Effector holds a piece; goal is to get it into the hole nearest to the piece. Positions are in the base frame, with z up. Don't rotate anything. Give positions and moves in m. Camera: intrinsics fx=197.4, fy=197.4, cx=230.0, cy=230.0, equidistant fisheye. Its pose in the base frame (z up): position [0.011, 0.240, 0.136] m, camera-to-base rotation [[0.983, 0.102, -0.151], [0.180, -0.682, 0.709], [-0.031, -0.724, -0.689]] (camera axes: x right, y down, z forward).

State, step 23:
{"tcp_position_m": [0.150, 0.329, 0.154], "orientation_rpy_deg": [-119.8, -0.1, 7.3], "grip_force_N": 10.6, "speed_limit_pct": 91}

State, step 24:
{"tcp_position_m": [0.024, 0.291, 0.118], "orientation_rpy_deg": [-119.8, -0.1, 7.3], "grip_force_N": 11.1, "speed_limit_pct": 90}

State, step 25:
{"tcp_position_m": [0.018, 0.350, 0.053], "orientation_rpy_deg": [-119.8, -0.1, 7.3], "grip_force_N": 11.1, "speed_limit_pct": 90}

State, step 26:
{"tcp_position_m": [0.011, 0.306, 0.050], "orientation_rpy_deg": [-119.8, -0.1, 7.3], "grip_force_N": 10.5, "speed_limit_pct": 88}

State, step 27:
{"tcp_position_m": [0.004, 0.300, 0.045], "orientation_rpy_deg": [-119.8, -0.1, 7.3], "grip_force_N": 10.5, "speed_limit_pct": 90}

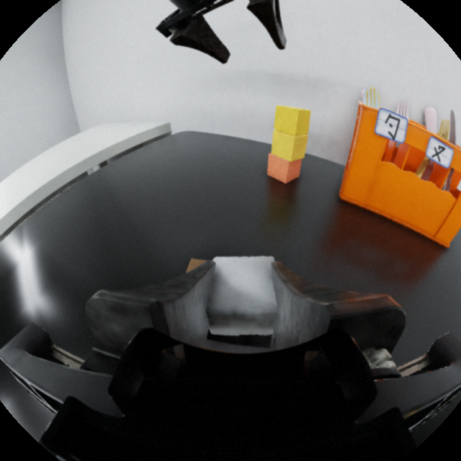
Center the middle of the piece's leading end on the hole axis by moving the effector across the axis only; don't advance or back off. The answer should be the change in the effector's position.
[0.000, -0.001, 0.000]
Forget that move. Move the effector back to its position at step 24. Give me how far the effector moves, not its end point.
[0.020, -0.009, 0.073]
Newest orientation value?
[-119.8, -0.1, 7.3]
